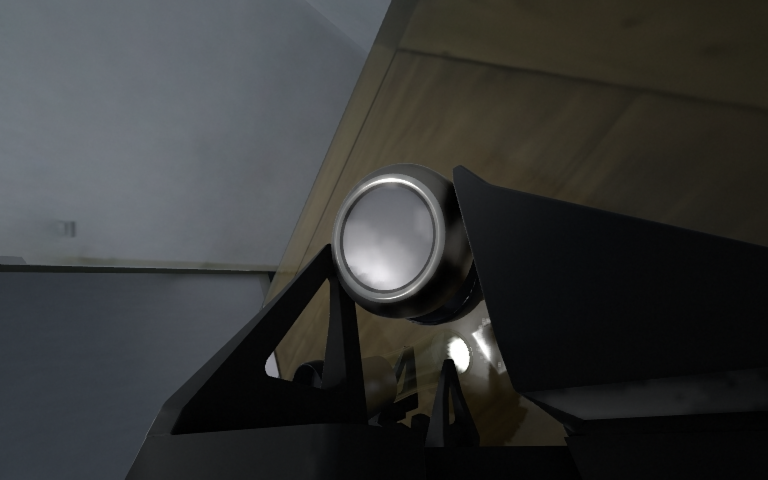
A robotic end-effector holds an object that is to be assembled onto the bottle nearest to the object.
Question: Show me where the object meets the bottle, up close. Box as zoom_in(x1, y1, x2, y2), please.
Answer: zoom_in(320, 170, 570, 420)
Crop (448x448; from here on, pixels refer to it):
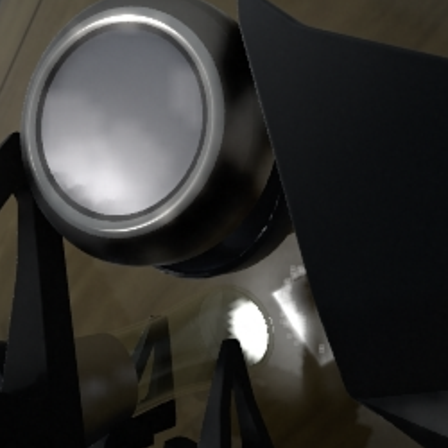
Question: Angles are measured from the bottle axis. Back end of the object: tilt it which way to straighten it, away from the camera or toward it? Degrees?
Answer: Away from the camera, 14.6°
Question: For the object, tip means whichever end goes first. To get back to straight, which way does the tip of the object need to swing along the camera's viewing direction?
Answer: Toward the camera
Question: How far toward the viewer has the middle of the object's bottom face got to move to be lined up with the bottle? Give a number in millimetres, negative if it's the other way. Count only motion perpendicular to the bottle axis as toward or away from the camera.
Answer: 1.6
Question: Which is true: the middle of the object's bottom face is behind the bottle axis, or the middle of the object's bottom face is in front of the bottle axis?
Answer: behind
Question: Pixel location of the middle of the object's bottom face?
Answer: (139, 126)
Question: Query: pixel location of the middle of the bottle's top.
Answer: (178, 159)
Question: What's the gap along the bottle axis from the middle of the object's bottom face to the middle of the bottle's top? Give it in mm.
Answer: 14.3 mm
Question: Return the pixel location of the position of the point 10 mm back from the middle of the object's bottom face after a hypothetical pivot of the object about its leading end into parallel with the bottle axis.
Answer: (108, 121)
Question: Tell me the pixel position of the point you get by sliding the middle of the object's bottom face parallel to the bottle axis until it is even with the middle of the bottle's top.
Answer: (176, 132)
